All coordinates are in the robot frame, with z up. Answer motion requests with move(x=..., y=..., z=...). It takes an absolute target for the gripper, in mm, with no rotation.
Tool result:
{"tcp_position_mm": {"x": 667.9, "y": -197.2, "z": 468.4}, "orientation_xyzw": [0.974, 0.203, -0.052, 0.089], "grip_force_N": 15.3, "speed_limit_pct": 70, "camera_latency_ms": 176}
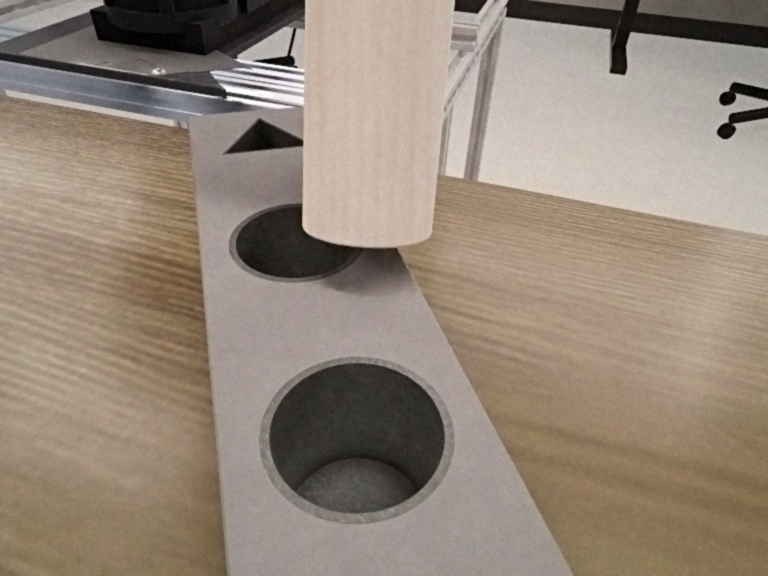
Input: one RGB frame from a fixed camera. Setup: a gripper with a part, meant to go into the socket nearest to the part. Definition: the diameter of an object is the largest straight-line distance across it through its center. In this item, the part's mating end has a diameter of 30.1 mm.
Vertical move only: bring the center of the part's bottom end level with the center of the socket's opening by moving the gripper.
move(x=667.9, y=-197.2, z=459.7)
